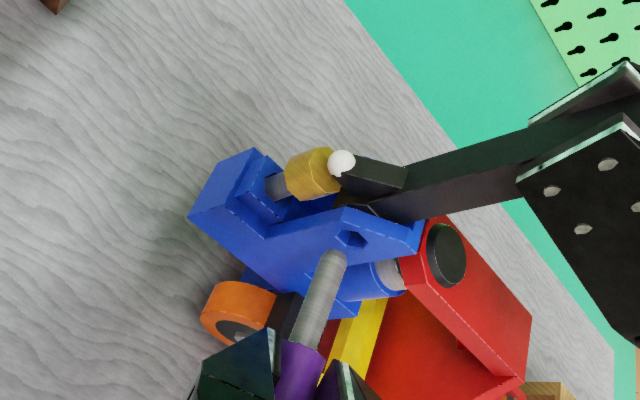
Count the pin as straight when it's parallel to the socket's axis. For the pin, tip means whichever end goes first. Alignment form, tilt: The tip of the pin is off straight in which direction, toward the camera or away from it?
The tip is off straight by 6° toward the camera.

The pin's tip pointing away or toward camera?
toward

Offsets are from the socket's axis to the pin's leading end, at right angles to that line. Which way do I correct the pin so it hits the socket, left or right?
right

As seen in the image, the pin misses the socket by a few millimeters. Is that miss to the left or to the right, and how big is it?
To the left, 2.6 mm

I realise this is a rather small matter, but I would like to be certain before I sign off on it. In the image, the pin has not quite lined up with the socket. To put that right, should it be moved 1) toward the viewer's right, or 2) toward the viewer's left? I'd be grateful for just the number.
1
